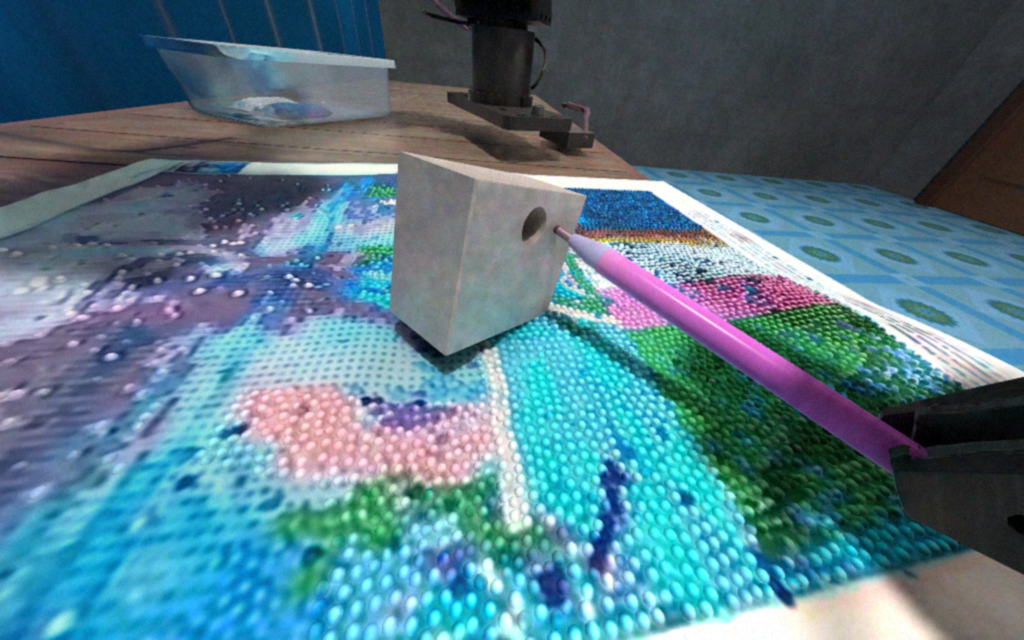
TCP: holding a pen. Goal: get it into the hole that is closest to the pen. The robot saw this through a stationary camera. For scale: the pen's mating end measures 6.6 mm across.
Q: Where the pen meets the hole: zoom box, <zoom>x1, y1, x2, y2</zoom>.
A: <zoom>480, 140, 650, 310</zoom>
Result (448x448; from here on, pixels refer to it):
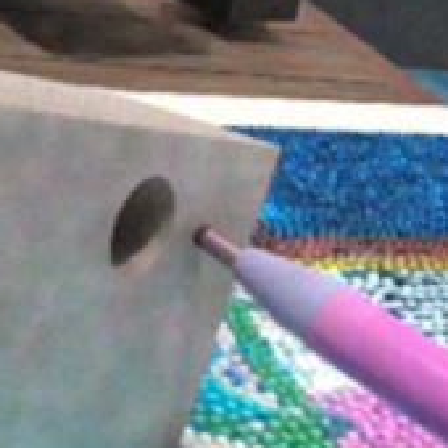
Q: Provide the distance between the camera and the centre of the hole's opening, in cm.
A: 8.3 cm
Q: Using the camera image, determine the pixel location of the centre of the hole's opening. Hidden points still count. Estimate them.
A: (143, 229)
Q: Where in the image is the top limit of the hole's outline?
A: (163, 177)
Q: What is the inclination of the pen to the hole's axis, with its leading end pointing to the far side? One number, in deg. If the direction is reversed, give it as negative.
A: -4.4
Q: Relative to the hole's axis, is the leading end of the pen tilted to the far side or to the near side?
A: Near side
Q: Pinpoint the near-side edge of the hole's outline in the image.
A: (116, 218)
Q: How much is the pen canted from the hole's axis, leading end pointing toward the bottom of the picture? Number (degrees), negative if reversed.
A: -9.9
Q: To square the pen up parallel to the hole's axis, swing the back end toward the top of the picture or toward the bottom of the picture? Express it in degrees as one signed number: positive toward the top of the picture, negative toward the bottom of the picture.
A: +9.9
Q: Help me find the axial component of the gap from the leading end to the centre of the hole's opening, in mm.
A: 0.5 mm
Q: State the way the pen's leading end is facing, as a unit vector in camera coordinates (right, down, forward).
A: [-0.72, -0.61, 0.34]
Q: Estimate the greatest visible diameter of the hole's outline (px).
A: 108 px
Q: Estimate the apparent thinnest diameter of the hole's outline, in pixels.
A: 54 px
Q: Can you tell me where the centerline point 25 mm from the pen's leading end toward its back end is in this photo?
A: (395, 363)
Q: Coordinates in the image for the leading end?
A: (198, 233)
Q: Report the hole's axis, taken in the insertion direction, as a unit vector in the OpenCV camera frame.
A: [-0.75, -0.47, 0.46]
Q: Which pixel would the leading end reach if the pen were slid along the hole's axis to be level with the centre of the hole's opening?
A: (195, 231)
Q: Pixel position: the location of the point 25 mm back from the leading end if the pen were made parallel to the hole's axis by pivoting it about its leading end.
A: (417, 321)
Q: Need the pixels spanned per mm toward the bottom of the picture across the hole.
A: 10.6
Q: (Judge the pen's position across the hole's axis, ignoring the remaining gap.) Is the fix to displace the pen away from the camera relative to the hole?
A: No
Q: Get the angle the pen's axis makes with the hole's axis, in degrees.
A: 10.9 degrees
